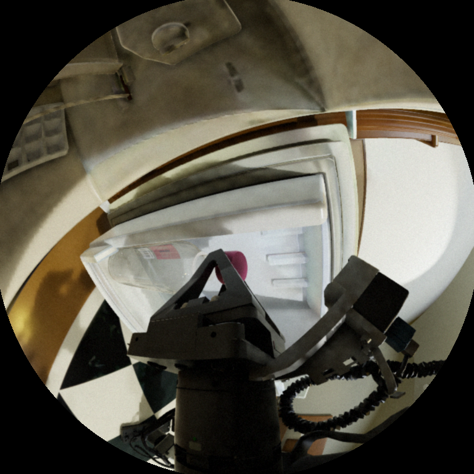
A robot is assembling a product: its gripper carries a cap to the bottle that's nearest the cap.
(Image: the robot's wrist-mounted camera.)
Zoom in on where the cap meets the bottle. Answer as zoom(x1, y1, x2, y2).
zoom(160, 210, 260, 310)
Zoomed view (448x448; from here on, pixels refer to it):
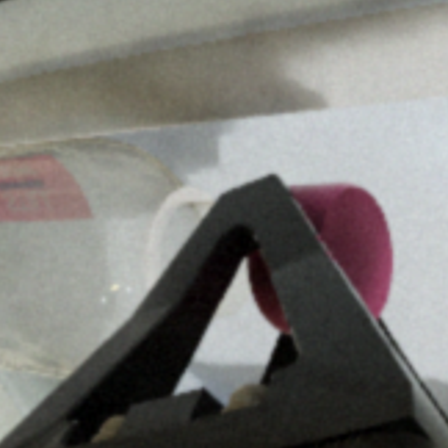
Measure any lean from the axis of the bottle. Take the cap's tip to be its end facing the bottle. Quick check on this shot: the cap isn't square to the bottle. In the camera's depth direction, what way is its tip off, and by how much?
Away from the camera, 6°
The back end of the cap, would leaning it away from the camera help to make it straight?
Yes
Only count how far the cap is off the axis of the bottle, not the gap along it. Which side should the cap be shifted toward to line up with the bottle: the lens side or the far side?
the lens side
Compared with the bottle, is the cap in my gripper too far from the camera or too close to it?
It's too far from the camera.
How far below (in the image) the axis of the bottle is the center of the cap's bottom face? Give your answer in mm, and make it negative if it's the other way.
0.5
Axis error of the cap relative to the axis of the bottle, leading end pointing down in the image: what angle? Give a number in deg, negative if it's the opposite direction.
0
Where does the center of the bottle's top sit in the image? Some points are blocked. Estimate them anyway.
[225, 258]
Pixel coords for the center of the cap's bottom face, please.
[292, 260]
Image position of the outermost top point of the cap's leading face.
[291, 186]
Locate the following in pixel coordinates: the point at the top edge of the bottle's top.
[225, 199]
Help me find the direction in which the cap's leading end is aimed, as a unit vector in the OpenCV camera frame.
[-0.85, 0.11, 0.51]
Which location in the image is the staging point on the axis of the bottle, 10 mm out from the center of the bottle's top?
[265, 258]
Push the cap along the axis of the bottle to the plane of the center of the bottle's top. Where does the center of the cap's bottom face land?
[231, 260]
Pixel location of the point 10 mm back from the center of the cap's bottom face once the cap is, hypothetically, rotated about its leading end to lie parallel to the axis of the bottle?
[335, 259]
